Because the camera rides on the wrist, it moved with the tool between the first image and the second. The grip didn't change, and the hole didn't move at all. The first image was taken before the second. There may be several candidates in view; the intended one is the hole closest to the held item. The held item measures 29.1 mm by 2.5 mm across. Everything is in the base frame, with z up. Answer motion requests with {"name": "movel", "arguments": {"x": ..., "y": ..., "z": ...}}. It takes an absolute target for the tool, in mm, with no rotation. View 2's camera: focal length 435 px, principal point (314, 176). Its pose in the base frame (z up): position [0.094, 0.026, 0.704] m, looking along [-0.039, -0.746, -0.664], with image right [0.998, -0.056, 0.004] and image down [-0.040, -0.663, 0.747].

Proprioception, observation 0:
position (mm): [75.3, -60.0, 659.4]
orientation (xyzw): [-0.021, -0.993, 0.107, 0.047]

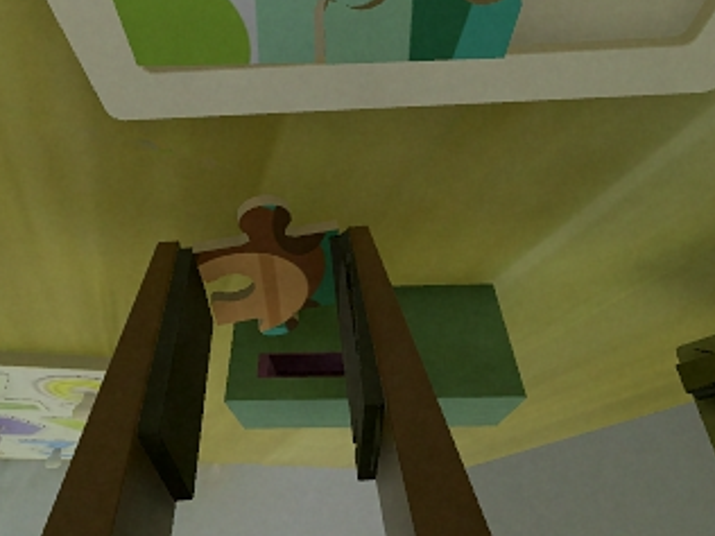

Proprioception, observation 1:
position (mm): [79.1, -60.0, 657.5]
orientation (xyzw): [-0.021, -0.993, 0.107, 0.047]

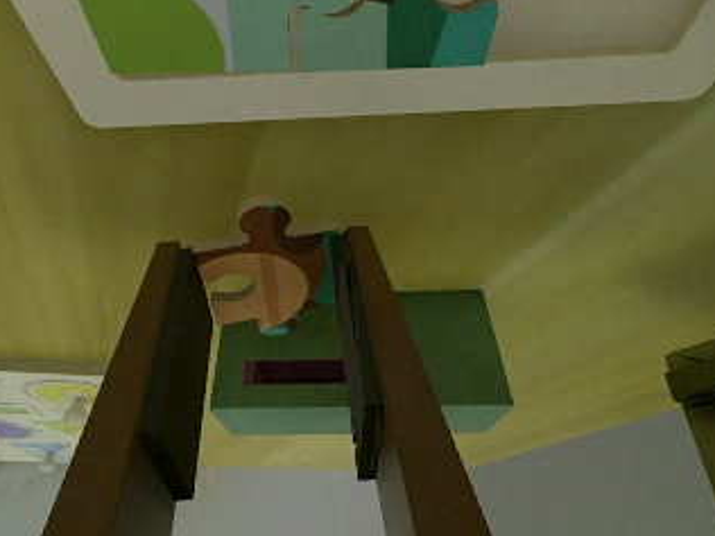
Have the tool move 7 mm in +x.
{"name": "movel", "arguments": {"x": 86.1, "y": -60.0, "z": 657.5}}
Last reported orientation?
[-0.021, -0.993, 0.107, 0.047]
